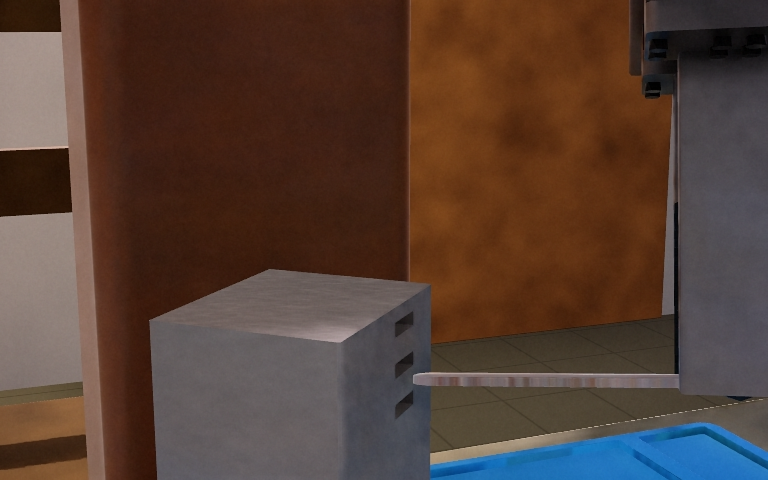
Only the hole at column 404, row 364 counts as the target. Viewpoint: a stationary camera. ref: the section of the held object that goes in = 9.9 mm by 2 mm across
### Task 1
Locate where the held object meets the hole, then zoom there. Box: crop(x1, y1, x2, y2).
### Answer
crop(330, 300, 510, 480)
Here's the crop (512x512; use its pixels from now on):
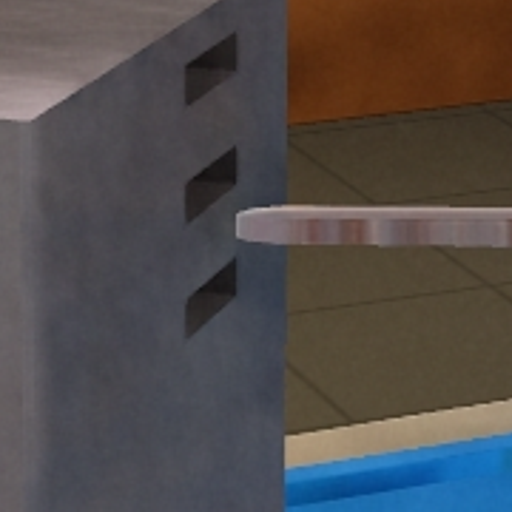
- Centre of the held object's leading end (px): [237, 223]
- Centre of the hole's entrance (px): [211, 183]
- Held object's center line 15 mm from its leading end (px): [420, 225]
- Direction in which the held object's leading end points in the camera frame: [-0.97, 0.02, 0.23]
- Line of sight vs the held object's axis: 78°
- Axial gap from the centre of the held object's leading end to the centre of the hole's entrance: 1.7 mm
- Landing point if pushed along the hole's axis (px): [217, 221]
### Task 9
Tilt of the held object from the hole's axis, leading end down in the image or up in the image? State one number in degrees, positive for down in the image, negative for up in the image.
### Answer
7
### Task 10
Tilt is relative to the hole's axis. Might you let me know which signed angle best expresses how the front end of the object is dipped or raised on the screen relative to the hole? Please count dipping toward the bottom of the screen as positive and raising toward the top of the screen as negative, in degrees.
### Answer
+7°
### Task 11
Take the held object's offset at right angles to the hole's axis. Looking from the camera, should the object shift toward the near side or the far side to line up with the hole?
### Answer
Near side
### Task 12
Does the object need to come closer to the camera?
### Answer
Yes.
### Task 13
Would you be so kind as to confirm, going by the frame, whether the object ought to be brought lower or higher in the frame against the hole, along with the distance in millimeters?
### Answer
Higher, 2.9 mm
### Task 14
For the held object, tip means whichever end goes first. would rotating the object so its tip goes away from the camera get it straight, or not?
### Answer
yes
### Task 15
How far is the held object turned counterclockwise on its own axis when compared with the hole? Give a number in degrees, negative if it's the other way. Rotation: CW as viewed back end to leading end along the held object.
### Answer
-11
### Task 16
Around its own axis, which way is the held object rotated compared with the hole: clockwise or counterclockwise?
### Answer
Clockwise
